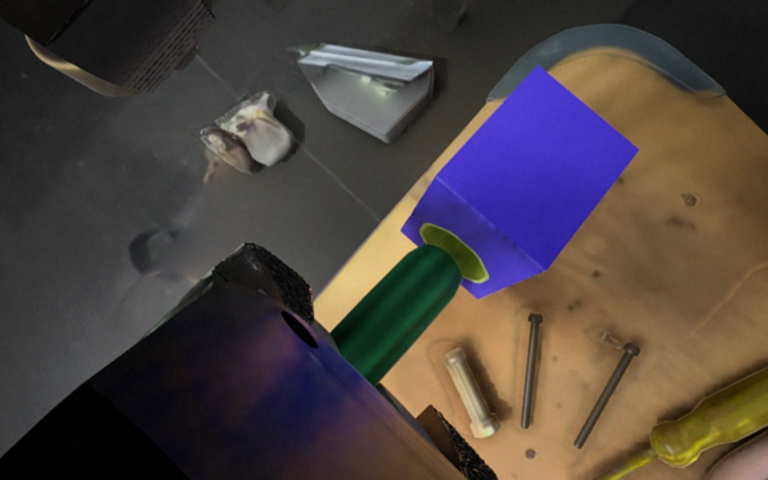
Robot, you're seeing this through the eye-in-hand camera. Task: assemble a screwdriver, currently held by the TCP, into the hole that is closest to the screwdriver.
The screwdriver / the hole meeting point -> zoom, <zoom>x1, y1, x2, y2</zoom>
<zoom>310, 180, 530, 400</zoom>
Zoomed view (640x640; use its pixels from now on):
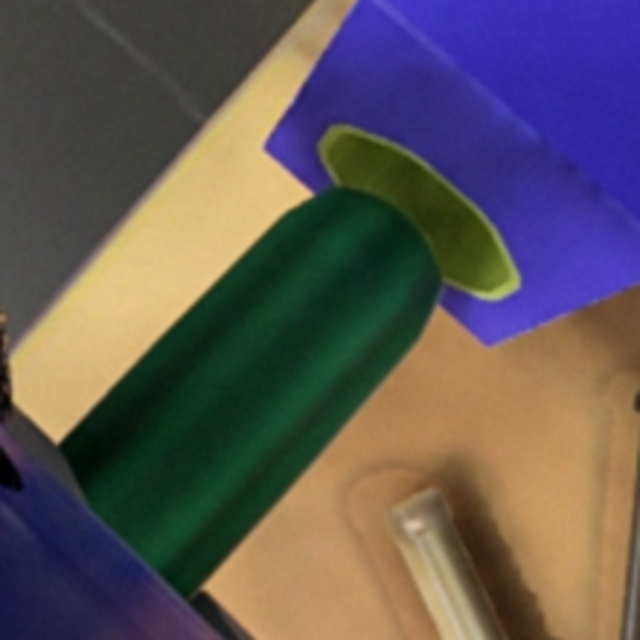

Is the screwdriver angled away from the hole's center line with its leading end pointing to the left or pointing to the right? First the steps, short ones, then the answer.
Leading end at (401, 221)
30 mm back along its center line: (233, 401)
If it were straight, that would be at (243, 405)
The difference has a component of 10.3 px to the left
At about 8.56 px/mm, that's 10.3 / 8.56 = 1.2 mm
Its rear end leans asin(1.2 / 30) = 2° that way, so its leading end points to the right
=> Right

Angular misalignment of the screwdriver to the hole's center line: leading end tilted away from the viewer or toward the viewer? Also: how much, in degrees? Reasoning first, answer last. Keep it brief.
If it were straight, the screwdriver would be seen about 70° from end-on
It's seen about 76° from end-on
Its rear end leans 76 - 70 = 6° away from the viewer, so its leading end points toward the viewer
=> Toward, 6 degrees

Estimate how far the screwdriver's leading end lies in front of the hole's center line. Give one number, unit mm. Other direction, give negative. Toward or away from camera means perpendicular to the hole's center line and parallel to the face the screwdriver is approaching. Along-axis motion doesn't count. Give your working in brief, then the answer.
Leading end at (401, 221), hole at (415, 214)
Gap along the axis ≈ 1.3 mm
Pushed straight in, it lands at (407, 214)
Its miss has a component of 4.7 px away from the viewer
Scale that way ≈ 2.85 px/mm
Offset = 4.7 / 2.85 = 1.6 mm
=> -1.6
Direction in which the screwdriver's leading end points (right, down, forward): [0.69, -0.70, 0.18]
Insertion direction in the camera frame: [0.65, -0.71, 0.28]
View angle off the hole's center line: 70 degrees
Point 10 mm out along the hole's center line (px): (364, 274)
